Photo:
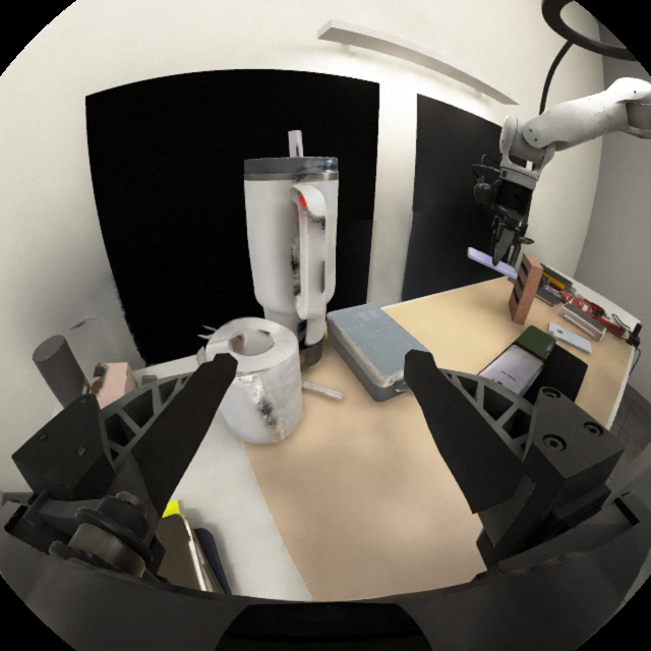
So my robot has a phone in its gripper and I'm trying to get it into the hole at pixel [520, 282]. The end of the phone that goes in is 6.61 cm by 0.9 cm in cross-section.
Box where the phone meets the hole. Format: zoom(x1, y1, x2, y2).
zoom(430, 230, 540, 340)
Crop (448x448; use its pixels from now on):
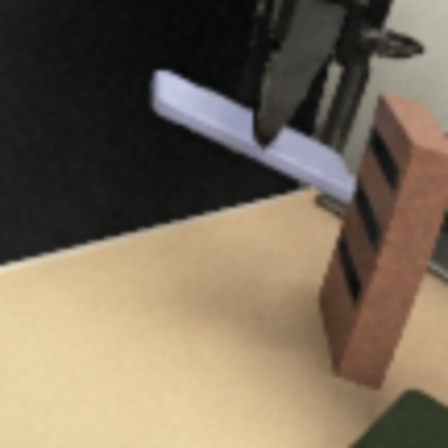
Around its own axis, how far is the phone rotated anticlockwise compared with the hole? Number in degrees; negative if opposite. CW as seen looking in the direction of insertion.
1.0
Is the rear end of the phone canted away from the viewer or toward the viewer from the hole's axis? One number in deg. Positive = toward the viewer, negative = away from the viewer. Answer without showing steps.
2.9
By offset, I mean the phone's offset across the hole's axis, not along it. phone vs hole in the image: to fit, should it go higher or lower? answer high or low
low
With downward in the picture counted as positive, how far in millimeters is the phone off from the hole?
-13.9 mm
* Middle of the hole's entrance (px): (366,213)
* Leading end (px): (346,179)
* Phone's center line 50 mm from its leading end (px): (264,138)
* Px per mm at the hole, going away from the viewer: 0.5
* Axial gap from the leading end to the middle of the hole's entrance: 14.9 mm
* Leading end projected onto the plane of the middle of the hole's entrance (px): (371,187)
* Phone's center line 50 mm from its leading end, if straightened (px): (258,153)
